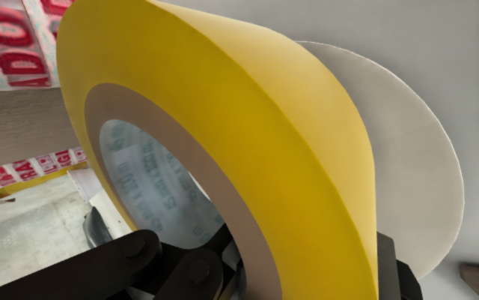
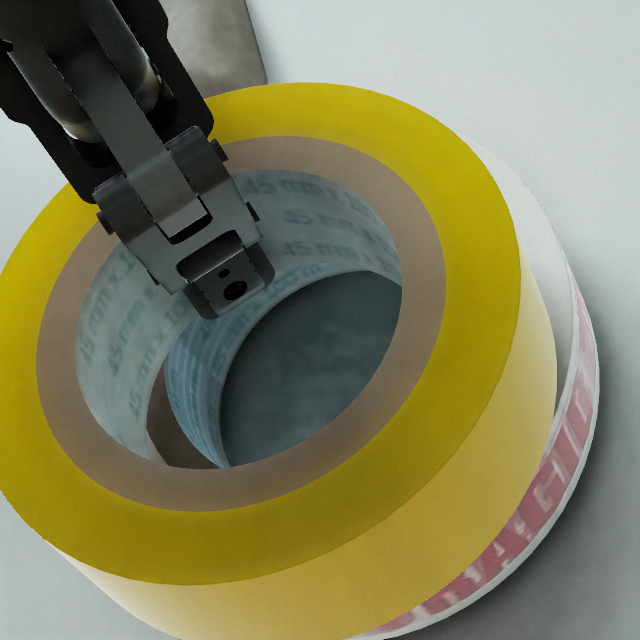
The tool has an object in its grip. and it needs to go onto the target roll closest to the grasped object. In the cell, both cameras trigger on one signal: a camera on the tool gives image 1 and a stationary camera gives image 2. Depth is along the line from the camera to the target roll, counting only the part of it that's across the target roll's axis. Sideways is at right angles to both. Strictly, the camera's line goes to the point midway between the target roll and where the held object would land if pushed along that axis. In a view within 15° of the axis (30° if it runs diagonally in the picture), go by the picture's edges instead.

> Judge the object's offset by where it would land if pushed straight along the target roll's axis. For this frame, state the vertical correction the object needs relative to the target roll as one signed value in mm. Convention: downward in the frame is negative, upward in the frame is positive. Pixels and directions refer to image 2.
+22 mm

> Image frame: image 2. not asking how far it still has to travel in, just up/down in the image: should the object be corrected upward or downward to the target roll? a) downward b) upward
b

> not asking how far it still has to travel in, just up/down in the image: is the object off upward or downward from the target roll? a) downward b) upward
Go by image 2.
a

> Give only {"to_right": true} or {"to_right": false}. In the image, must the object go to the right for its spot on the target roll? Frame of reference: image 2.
{"to_right": false}

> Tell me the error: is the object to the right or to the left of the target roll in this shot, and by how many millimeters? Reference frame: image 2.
To the right, 3 millimeters

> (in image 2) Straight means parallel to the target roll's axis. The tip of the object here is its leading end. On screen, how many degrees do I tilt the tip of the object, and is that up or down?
6°, up

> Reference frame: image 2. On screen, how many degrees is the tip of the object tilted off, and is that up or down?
6°, down
